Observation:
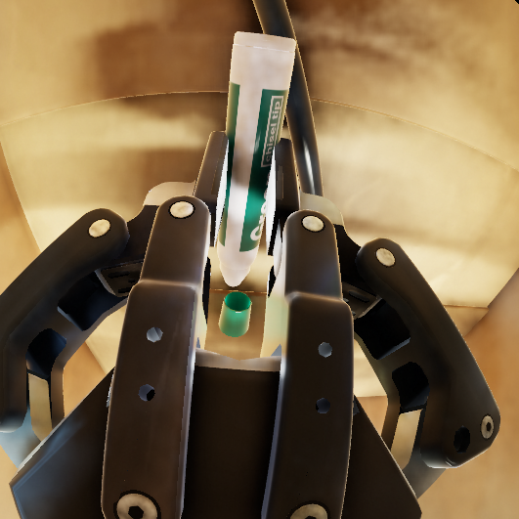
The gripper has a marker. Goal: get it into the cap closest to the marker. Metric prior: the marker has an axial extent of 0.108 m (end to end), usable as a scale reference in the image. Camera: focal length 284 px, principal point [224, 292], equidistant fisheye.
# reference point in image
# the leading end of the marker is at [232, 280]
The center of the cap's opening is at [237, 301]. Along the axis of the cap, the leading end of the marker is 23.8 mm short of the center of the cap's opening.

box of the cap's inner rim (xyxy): [224, 292, 250, 311]
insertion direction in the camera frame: [-0.08, 0.69, 0.72]
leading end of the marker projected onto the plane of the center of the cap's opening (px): [228, 310]

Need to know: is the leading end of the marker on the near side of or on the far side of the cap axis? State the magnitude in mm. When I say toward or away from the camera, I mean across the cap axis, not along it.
8 mm to the near side

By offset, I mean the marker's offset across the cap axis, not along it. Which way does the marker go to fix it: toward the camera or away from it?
Away from the camera, 8 mm.

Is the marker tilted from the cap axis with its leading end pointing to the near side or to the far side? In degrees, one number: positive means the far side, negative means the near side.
6
